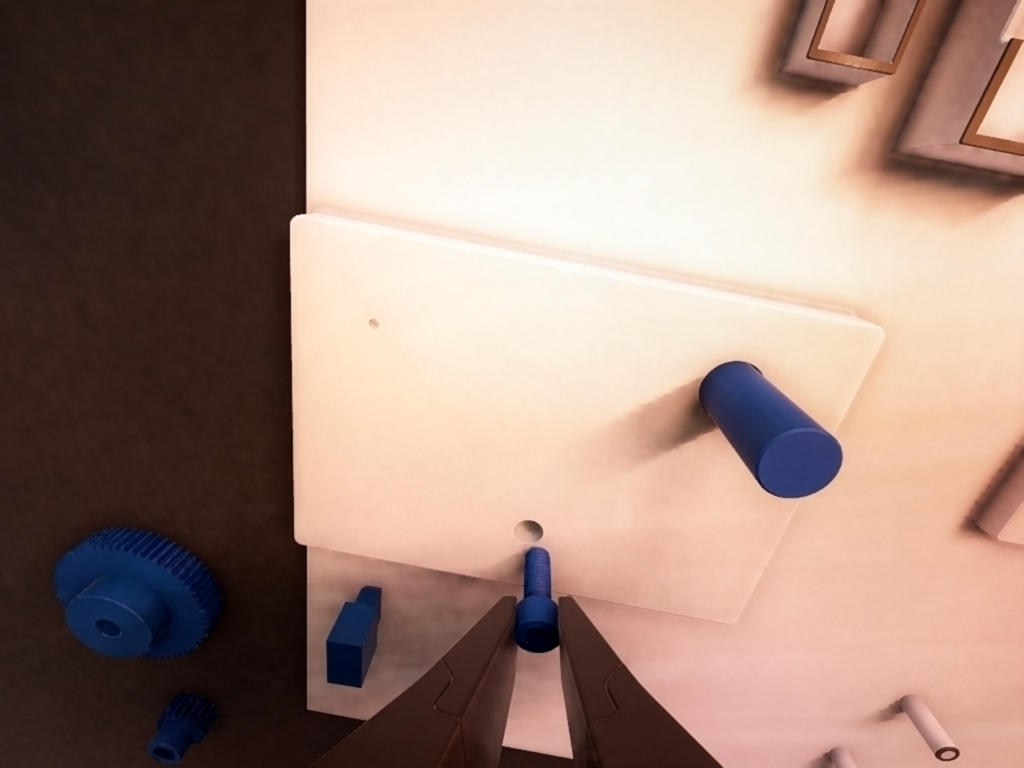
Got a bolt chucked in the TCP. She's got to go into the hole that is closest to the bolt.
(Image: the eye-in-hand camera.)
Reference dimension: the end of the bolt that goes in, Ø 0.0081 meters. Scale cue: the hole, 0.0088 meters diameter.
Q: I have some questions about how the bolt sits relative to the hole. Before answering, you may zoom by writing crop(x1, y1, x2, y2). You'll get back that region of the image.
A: crop(450, 500, 610, 660)
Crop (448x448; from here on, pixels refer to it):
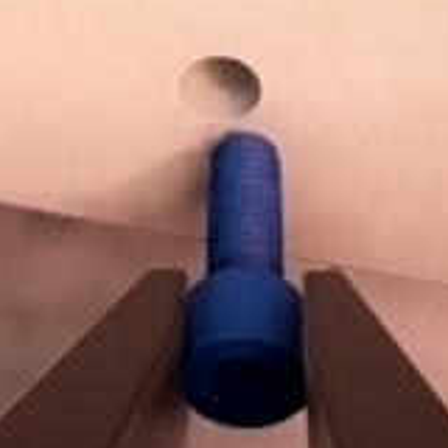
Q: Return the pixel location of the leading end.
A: (245, 159)
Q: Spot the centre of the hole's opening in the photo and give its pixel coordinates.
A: (219, 90)
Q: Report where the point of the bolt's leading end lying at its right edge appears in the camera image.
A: (281, 161)
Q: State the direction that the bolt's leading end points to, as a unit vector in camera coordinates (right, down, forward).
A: [0.05, -0.40, 0.91]
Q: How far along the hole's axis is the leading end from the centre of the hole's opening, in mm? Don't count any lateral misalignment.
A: 1.3 mm
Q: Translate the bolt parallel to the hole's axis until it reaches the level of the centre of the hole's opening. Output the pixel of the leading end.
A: (245, 151)
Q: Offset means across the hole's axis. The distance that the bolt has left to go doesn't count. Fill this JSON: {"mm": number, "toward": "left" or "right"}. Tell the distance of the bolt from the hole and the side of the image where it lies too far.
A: {"mm": 3.2, "toward": "right"}
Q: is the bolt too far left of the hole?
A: no
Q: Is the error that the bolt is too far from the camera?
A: Yes
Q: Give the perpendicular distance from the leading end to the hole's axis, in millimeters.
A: 9.1 mm
